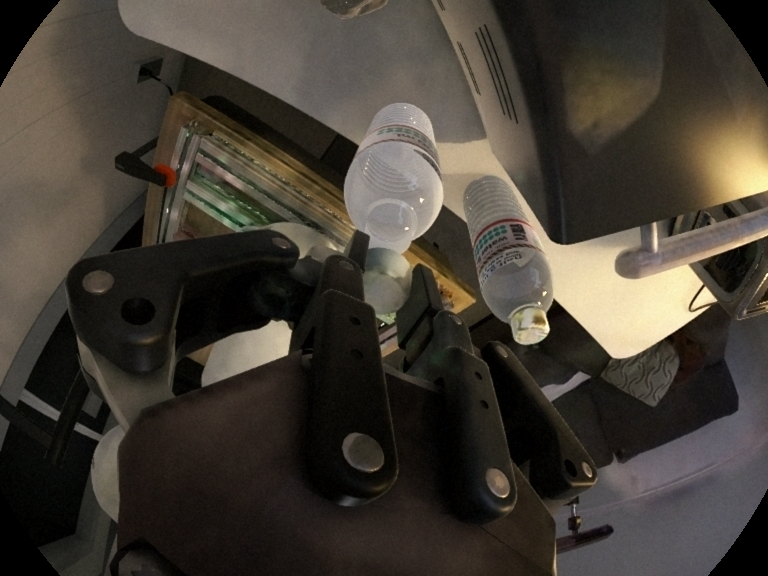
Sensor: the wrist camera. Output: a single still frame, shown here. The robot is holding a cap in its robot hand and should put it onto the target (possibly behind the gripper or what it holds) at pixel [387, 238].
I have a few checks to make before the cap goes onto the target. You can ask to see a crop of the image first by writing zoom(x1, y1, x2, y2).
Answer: zoom(300, 200, 430, 330)
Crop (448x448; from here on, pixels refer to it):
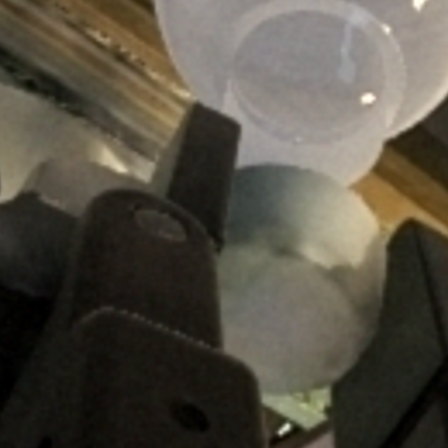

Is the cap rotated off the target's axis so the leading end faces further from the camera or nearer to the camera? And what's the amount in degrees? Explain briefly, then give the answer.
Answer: If it were straight, the cap would be seen about 44° from end-on
It's seen about 40° from end-on
Its back end leans 44 - 40 = 4° nearer to the camera, so its leading end points further from the camera
Answer: Further, 4°

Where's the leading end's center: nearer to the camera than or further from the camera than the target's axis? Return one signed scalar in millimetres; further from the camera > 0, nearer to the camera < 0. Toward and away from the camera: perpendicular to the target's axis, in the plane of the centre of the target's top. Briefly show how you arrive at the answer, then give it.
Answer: Leading end at (281, 251), target at (301, 132)
Gap along the axis ≈ 23.5 mm
Pushed straight on, it lands at (296, 140)
Its miss has a component of 8.8 px further from the camera
Scale that way ≈ 5.44 px/mm
Offset = 8.8 / 5.44 = 1.6 mm
Answer: 1.6

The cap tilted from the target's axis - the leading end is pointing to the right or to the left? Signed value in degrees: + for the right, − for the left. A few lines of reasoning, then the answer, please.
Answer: Leading end at (281, 251)
10 mm back along its center line: (269, 302)
If it were straight, that would be at (274, 308)
The difference has a component of 6.1 px to the left
At about 8.22 px/mm, that's 6.1 / 8.22 = 0.7 mm
Its back end leans asin(0.7 / 10) = 4° that way, so its leading end points to the right
Answer: 4

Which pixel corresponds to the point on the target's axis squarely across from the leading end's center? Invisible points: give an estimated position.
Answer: (287, 243)
